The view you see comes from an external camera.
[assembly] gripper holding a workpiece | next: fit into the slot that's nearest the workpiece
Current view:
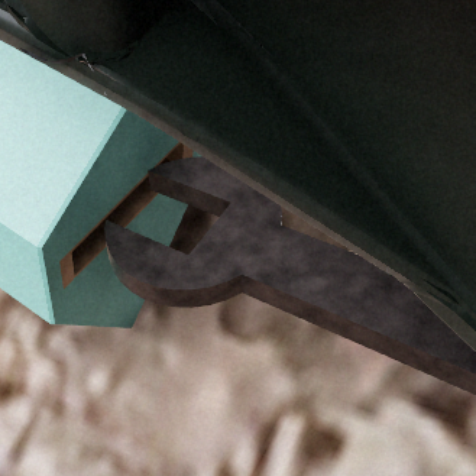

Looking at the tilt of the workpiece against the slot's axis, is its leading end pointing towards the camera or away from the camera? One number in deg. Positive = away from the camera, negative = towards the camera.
+3.2
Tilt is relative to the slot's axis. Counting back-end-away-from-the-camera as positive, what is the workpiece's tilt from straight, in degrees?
-3.2 degrees
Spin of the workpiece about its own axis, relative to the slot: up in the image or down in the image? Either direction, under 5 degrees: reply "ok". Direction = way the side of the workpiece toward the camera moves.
ok
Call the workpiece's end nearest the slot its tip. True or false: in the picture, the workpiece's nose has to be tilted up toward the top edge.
True
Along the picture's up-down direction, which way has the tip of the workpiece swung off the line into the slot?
Downward
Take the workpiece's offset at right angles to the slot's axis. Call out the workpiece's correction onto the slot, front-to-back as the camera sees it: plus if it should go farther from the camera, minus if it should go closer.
+7.2 mm
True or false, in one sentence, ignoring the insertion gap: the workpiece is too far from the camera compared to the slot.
False, it is not too far from the camera.
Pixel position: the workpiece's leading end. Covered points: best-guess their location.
(128, 204)
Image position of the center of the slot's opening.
(128, 208)
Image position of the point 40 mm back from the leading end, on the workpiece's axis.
(407, 319)
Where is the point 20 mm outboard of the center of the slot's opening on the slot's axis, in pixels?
(239, 275)
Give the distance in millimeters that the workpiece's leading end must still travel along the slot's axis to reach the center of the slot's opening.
2.8 mm
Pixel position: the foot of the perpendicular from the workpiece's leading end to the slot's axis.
(143, 217)
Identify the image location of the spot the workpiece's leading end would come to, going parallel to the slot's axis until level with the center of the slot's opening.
(113, 195)
